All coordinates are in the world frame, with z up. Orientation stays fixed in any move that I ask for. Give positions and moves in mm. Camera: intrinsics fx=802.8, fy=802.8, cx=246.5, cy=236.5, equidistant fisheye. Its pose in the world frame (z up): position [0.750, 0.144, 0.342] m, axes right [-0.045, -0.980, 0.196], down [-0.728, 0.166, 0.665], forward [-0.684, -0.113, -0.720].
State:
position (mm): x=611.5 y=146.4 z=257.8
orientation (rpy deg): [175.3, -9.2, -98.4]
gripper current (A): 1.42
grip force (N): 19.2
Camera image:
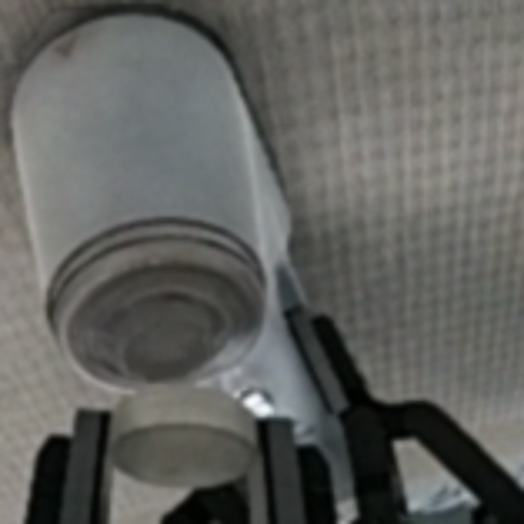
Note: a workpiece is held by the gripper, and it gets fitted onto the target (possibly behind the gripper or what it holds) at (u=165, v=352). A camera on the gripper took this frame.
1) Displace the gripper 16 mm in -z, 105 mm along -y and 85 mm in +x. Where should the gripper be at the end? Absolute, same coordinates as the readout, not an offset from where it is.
x=696.5 y=41.4 z=241.8
